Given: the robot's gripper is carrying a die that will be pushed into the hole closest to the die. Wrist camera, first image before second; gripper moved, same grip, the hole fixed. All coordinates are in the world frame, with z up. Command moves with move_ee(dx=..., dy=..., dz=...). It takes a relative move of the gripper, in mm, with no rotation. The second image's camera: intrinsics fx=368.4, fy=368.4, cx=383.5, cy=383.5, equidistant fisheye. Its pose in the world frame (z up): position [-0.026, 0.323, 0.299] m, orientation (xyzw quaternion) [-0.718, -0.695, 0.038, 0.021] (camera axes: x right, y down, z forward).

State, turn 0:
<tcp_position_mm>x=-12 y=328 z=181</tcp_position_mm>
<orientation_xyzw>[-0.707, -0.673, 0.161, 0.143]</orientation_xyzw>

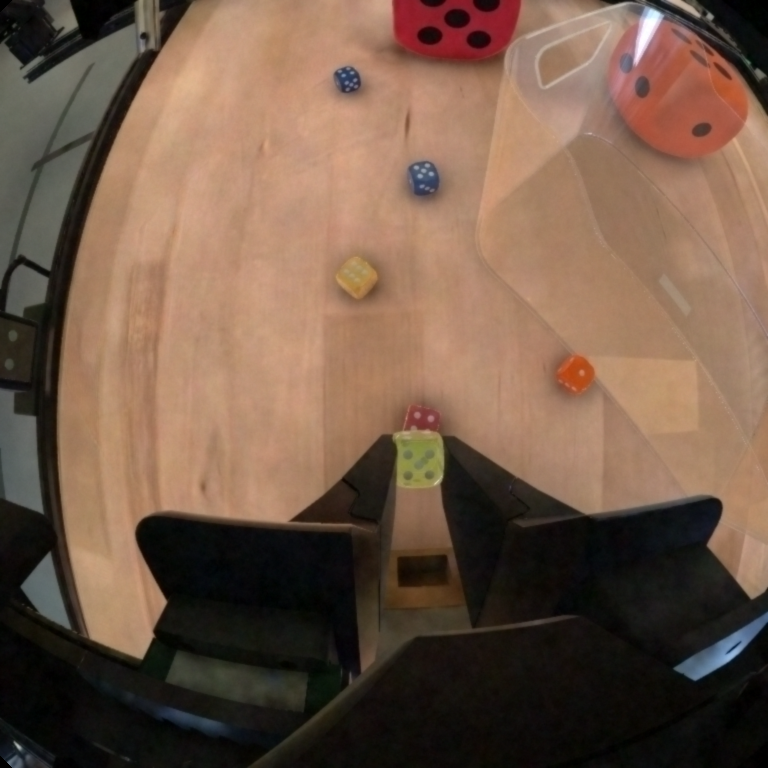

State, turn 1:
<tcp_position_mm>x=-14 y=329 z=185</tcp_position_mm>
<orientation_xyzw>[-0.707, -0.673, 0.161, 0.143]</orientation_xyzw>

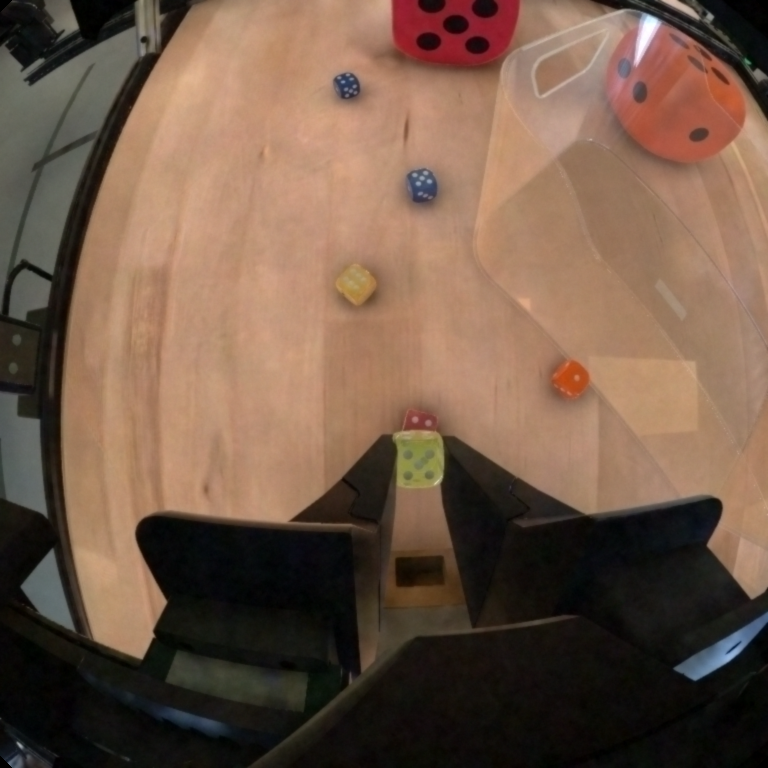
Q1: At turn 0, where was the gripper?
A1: x=-12 y=328 z=181
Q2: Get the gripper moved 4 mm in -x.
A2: move_ee(dx=-4, dy=0, dz=0)
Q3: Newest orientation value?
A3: [-0.707, -0.673, 0.161, 0.143]
